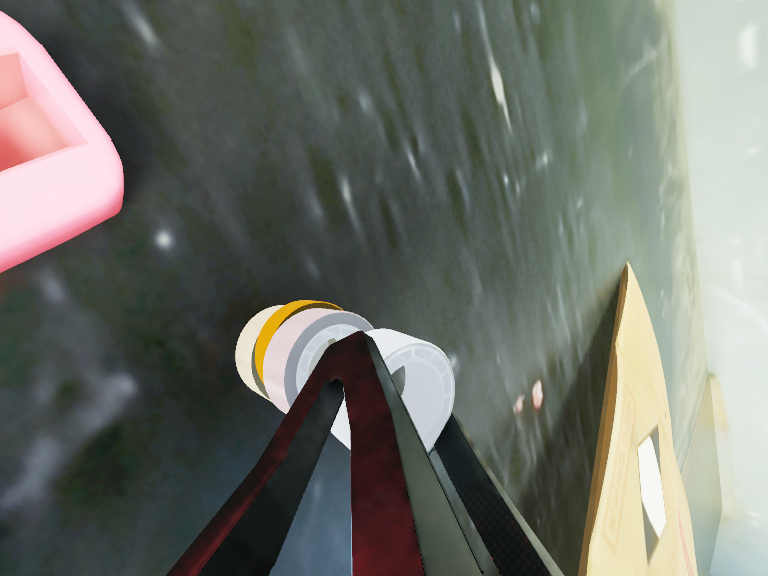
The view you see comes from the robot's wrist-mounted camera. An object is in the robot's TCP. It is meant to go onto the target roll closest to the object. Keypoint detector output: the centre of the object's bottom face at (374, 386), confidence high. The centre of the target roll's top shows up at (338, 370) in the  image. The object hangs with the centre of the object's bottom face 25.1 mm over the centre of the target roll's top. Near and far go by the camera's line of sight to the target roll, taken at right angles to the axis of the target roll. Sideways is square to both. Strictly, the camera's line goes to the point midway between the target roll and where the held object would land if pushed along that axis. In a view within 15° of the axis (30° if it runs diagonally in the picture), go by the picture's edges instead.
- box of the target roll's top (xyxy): [282, 311, 384, 431]
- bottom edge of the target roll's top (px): (316, 431)
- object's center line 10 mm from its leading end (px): (394, 397)
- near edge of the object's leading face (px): (327, 369)
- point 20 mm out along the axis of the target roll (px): (372, 382)
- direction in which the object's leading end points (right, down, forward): [-0.60, -0.12, 0.79]
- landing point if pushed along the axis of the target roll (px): (330, 370)
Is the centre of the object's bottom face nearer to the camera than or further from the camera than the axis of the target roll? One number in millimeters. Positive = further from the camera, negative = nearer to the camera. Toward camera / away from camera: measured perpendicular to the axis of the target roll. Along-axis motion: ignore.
-3.3
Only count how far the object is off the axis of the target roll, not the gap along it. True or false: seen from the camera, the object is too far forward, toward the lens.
True
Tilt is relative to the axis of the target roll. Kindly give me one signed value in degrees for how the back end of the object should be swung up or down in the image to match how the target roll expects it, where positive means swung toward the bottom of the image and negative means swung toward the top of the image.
-6.5°
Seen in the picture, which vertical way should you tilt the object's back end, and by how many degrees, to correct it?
Up, 6.5°
